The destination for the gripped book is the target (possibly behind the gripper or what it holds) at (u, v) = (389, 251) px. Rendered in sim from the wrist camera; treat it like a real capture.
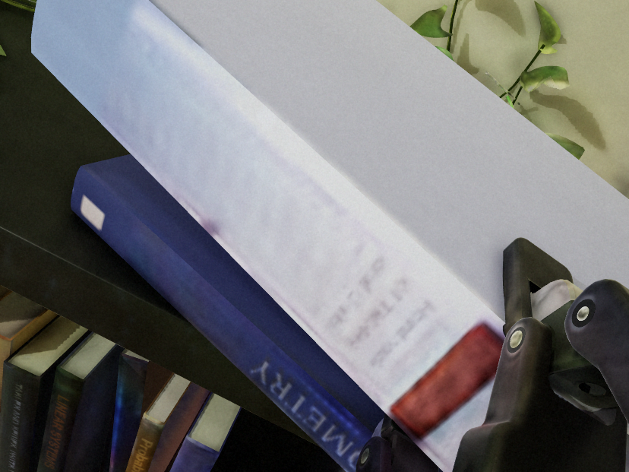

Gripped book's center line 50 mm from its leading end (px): (439, 111)
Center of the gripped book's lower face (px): (383, 190)

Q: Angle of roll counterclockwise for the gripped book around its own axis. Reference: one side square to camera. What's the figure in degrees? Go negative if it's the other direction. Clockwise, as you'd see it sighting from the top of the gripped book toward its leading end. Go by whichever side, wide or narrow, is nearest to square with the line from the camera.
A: -13

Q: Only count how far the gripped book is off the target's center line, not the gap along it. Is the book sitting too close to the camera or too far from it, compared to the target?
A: Too close

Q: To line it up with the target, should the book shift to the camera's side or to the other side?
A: the other side
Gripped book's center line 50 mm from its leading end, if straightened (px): (431, 106)

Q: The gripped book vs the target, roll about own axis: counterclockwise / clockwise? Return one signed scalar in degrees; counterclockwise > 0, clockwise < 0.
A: -1
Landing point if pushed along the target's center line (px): (345, 254)
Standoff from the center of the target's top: 46.8 mm
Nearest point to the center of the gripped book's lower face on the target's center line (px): (427, 191)
